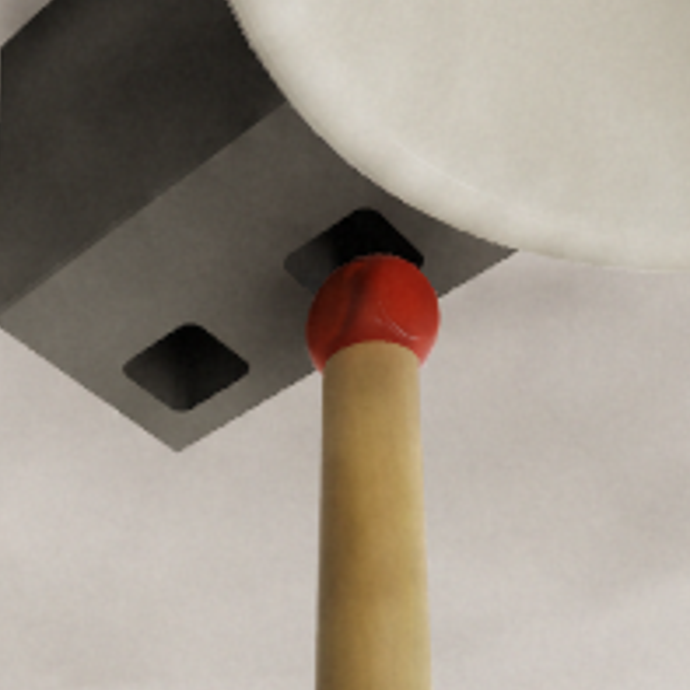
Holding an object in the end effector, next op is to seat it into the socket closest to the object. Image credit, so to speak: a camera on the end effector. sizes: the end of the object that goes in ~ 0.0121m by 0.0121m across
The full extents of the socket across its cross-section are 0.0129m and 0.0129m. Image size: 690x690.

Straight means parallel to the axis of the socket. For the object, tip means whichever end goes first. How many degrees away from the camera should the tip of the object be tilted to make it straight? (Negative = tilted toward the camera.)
8°
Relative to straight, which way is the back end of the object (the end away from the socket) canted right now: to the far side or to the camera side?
Far side
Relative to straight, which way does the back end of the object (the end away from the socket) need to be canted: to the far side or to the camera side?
Camera side
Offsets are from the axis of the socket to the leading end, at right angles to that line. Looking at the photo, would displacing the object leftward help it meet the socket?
Yes
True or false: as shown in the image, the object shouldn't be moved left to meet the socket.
False
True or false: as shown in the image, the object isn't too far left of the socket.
True
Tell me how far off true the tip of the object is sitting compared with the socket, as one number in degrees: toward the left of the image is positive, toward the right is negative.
-3°
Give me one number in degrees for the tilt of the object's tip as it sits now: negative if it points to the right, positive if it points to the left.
-3°
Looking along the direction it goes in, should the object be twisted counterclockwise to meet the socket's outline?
No.
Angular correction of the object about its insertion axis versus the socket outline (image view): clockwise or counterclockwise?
clockwise
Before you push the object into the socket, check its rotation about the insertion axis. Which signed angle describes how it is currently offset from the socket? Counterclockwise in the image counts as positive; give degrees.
+14°
